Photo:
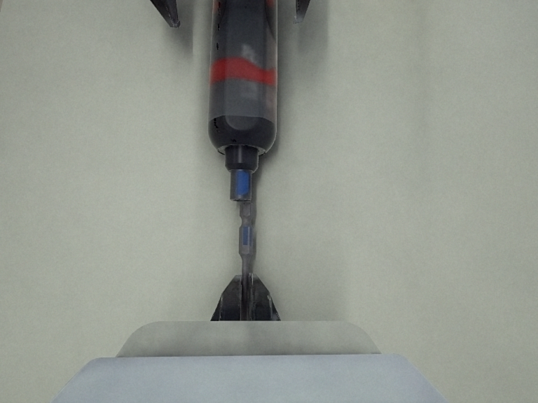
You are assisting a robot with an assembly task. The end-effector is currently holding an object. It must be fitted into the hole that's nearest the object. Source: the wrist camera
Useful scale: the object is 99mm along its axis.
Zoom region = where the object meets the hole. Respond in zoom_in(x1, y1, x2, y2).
zoom_in(190, 170, 290, 270)
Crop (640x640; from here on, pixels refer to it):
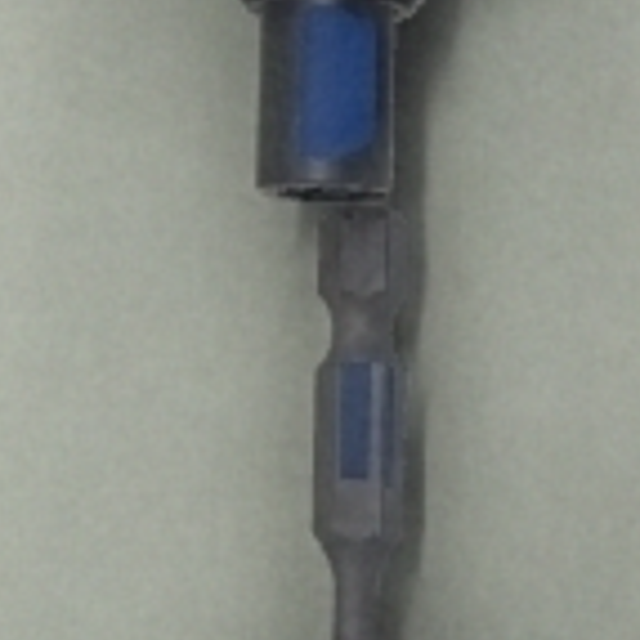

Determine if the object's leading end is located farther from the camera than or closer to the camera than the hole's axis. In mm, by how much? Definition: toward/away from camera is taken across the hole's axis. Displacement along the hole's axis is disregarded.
Can't tell exactly from this view: probably between 5.0 mm farther and 17.0 mm farther. I'd look again from closer, or from another side.

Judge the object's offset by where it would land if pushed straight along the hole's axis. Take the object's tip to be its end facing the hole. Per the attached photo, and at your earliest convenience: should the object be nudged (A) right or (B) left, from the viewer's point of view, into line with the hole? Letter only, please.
B

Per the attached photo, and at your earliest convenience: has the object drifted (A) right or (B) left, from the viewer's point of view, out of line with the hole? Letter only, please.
A
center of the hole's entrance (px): (323, 194)
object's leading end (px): (364, 210)
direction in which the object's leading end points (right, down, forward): [0.01, -0.98, 0.18]
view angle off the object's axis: 80°
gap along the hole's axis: 0.4 mm
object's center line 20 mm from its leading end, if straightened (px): (358, 463)
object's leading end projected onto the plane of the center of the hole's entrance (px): (364, 206)
